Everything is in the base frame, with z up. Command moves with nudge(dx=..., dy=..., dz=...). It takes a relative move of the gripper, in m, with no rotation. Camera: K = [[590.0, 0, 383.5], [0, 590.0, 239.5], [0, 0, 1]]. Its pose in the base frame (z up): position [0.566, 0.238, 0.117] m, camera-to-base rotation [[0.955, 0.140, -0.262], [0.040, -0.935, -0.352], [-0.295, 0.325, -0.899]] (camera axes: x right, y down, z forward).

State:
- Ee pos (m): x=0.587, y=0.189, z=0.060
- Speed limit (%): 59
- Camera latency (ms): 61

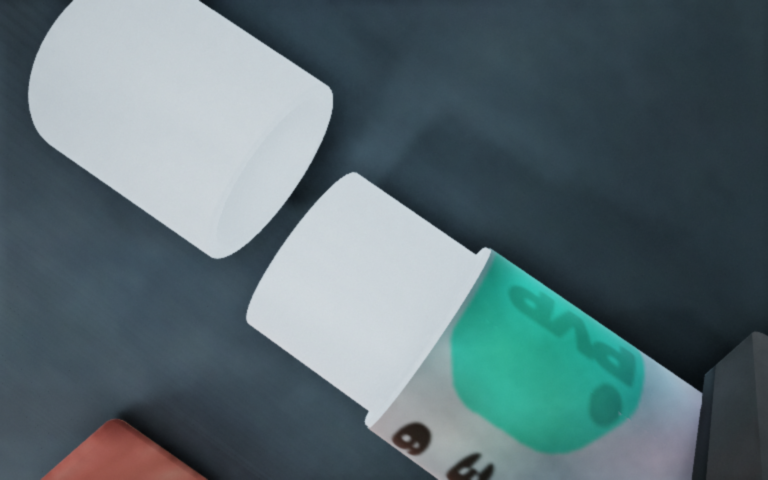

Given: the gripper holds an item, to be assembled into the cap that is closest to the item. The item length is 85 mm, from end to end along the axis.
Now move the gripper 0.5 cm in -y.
nudge(dx=0.000, dy=-0.005, dz=0.000)
